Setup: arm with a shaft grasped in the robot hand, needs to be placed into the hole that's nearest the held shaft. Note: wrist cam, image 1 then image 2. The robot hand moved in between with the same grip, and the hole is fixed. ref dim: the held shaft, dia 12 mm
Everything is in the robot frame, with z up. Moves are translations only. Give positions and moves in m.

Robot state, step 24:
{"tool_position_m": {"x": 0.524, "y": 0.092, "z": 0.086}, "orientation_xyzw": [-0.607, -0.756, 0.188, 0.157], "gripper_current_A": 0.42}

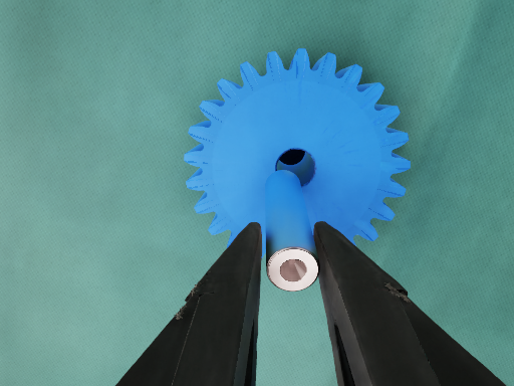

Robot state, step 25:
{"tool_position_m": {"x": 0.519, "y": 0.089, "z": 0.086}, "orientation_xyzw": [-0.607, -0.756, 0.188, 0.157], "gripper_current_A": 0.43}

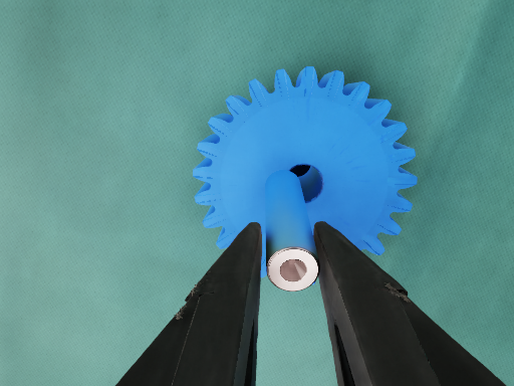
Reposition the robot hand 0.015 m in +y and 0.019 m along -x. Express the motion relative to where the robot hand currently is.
{"x": -0.019, "y": 0.015, "z": 0.000}
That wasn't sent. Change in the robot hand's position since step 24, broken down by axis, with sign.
{"x": -0.005, "y": -0.003, "z": 0.000}
